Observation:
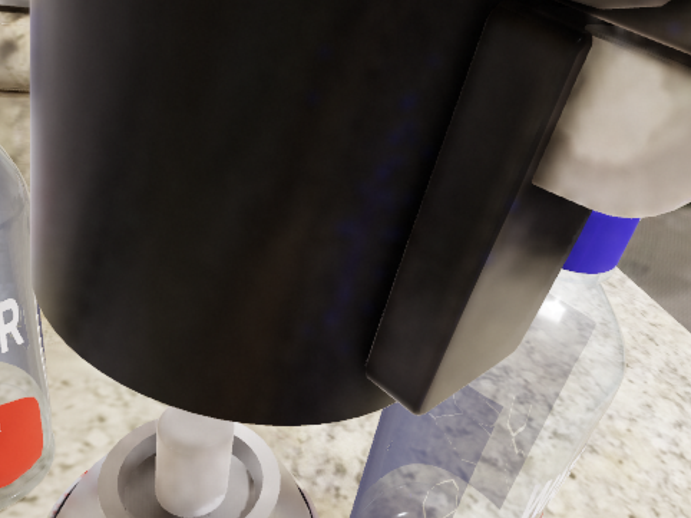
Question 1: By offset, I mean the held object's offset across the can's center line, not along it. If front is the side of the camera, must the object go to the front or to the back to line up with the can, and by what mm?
To the back, 3.8 mm.
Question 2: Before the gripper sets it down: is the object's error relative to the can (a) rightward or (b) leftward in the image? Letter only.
a
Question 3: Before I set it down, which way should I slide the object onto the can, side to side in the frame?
Left
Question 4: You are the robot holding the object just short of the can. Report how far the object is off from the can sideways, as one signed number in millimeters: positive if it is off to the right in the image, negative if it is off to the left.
+6.1 mm
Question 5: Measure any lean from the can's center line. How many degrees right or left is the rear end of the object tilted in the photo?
4° right.
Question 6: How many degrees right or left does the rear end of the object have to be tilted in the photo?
4° left.
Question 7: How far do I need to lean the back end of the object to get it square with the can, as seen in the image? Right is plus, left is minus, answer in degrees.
-4°
